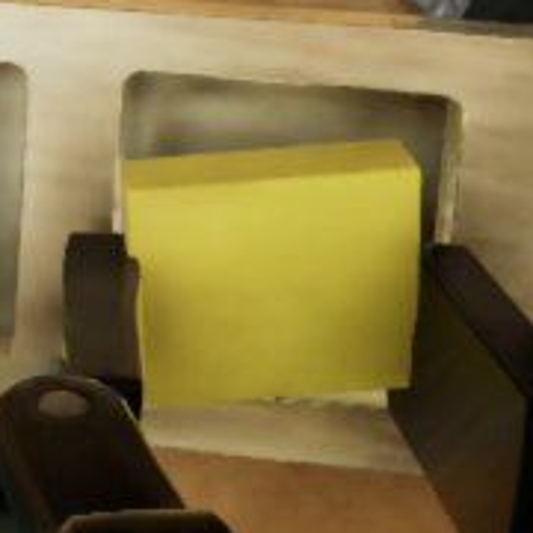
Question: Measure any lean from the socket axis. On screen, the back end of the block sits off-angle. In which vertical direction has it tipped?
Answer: Down
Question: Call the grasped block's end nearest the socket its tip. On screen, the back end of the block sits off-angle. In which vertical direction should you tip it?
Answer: Up
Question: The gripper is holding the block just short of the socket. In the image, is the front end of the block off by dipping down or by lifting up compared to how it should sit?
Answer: up
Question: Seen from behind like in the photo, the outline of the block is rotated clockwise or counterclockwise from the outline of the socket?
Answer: counterclockwise
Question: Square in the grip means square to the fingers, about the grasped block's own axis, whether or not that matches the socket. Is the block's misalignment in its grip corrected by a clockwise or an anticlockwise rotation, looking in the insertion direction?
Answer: Clockwise
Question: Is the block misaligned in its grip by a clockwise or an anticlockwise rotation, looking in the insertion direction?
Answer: Anticlockwise
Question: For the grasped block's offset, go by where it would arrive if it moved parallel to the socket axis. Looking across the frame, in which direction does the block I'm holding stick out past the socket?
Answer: To the left.
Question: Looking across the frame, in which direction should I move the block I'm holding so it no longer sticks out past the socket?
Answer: To the right.
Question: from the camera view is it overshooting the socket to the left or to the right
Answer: to the left
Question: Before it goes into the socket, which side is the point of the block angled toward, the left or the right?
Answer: It's angled toward the left.
